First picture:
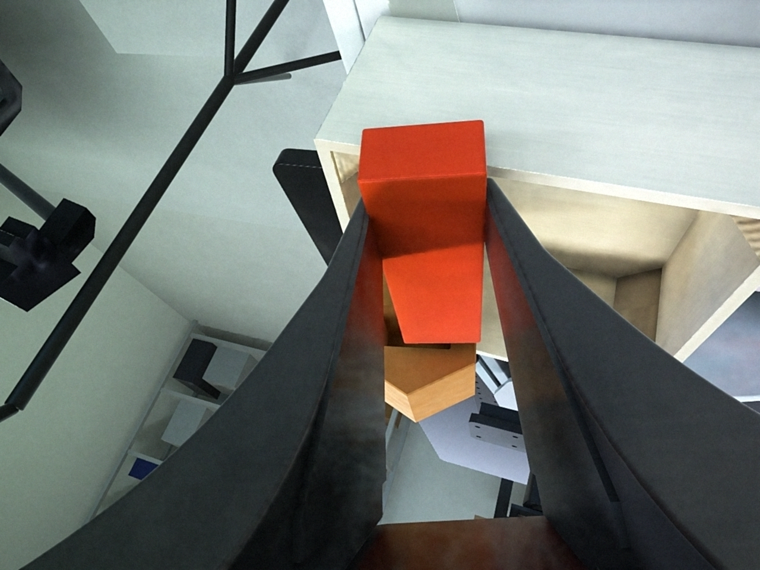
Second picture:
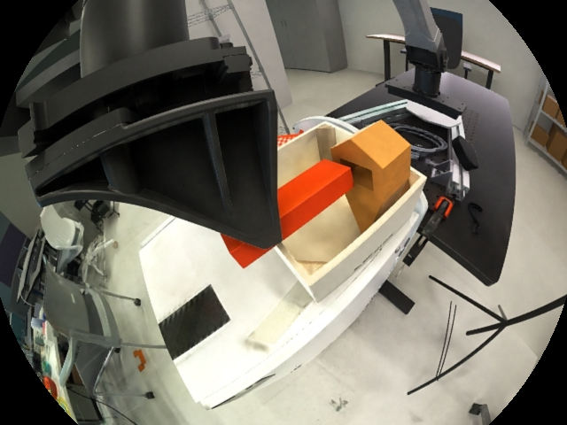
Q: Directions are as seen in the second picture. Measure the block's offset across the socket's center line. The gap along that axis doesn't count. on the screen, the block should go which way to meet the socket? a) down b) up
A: a

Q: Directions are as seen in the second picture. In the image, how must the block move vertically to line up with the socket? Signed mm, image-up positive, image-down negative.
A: -8.6 mm

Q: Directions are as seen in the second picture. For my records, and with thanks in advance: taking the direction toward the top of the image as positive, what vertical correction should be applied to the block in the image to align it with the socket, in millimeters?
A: -8.6 mm

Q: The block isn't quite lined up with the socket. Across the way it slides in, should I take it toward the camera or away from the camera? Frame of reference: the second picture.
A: toward

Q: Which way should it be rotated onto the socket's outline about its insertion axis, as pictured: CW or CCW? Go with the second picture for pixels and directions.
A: CW

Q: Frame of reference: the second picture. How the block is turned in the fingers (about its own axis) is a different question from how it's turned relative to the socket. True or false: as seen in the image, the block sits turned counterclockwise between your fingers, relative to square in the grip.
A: False

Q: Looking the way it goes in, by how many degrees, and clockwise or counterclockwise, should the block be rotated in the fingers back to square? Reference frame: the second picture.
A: It should be rotated 5° counterclockwise back to square.
